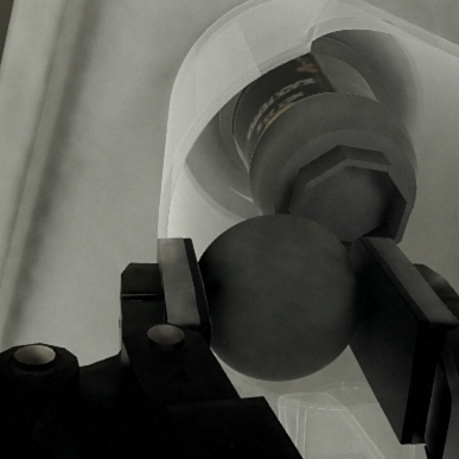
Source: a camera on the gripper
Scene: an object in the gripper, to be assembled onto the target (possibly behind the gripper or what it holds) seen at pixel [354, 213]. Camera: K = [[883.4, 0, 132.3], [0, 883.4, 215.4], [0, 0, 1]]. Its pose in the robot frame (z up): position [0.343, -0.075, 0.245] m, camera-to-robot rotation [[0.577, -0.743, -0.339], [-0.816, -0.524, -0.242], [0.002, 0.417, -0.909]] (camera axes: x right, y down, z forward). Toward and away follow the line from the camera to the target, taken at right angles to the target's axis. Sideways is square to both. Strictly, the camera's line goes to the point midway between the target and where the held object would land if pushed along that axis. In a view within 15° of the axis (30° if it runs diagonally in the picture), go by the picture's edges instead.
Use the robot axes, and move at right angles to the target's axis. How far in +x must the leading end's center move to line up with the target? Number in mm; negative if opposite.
16.1
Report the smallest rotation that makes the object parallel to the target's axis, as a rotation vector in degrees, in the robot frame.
[0, -2, 0]
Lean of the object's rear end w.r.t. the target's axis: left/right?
right
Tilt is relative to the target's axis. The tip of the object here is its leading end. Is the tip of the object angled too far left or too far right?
Too far left
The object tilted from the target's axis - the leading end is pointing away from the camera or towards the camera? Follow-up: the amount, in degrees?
away, 1°
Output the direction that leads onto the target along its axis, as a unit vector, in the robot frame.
[0.00, 0.00, -1.00]
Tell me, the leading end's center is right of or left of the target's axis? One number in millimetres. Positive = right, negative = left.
-20.5
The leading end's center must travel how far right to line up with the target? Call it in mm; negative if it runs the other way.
20.5
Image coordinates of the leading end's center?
(272, 289)
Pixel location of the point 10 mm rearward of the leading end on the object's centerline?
(282, 315)
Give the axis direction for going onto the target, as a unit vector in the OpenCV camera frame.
[0.00, -0.42, 0.91]
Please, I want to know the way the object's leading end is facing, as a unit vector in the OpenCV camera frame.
[-0.03, -0.39, 0.92]
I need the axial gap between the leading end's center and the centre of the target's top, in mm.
22.5 mm
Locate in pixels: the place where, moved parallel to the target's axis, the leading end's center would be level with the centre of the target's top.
(257, 237)
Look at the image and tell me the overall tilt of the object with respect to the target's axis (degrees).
2°
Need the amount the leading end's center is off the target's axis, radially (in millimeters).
20.8 mm
